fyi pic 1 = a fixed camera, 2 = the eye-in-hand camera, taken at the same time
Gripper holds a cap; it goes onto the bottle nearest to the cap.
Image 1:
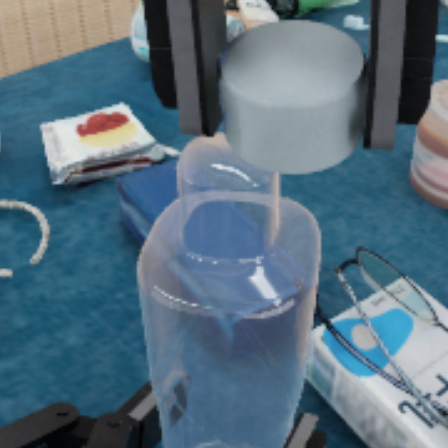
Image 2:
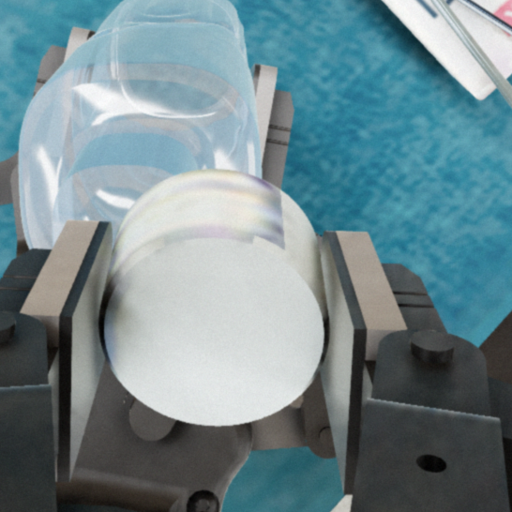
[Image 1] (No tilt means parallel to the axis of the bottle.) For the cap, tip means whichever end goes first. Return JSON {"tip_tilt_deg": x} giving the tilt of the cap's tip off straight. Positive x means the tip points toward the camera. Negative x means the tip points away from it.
{"tip_tilt_deg": -11}

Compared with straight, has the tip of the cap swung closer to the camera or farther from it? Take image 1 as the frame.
farther

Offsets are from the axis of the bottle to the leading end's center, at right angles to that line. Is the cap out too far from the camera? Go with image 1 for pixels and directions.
No

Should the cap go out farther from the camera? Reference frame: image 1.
Yes

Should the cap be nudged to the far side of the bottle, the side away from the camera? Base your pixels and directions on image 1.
Yes

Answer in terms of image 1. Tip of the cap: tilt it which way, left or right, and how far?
2° to the left

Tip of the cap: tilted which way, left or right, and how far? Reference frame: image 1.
2° to the right

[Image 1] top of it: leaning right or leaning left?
left

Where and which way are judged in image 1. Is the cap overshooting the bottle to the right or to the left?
right

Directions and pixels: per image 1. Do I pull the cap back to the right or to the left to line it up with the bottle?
left

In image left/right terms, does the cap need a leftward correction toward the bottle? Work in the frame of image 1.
Yes
